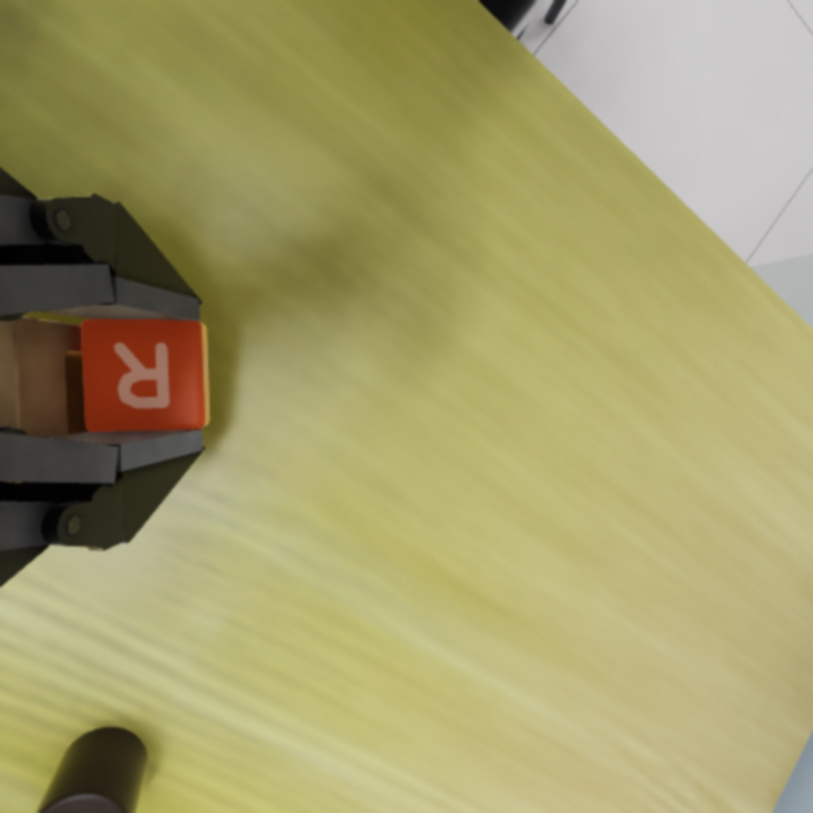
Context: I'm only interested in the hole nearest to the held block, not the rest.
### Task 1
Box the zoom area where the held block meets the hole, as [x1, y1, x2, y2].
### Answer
[0, 140, 370, 510]
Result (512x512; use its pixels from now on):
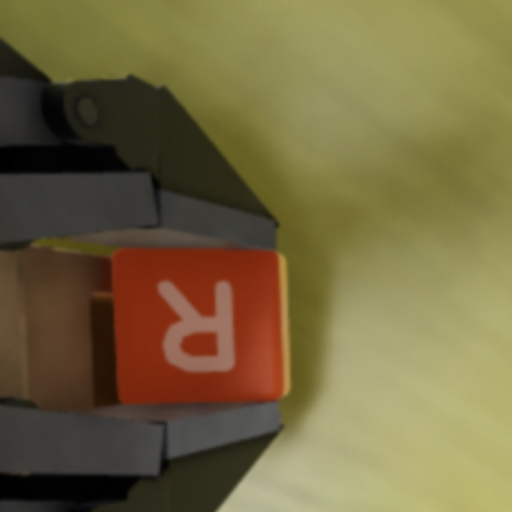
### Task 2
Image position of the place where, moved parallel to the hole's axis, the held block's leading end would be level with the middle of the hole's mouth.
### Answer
(118, 327)
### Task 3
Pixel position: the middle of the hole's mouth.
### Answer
(115, 373)
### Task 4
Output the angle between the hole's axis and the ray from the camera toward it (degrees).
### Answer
61°
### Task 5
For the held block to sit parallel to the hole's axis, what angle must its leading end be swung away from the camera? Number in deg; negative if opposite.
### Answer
12
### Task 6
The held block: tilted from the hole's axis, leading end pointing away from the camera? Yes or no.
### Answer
No
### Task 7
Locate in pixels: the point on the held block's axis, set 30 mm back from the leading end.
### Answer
(279, 325)
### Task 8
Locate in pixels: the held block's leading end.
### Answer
(123, 327)
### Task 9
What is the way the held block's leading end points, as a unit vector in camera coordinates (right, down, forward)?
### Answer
[-0.98, 0.03, -0.22]
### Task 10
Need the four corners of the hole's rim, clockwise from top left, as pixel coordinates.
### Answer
(89, 291), (133, 294), (139, 447), (96, 460)
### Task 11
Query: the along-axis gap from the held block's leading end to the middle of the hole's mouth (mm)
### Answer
1 mm
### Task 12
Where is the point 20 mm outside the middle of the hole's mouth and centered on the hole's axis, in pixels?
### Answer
(215, 372)
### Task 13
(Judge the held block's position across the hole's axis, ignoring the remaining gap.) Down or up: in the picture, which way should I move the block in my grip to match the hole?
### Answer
down
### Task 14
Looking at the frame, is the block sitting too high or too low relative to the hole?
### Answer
Too high
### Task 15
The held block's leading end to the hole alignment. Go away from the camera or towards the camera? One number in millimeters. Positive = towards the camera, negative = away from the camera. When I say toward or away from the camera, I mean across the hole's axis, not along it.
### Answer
1
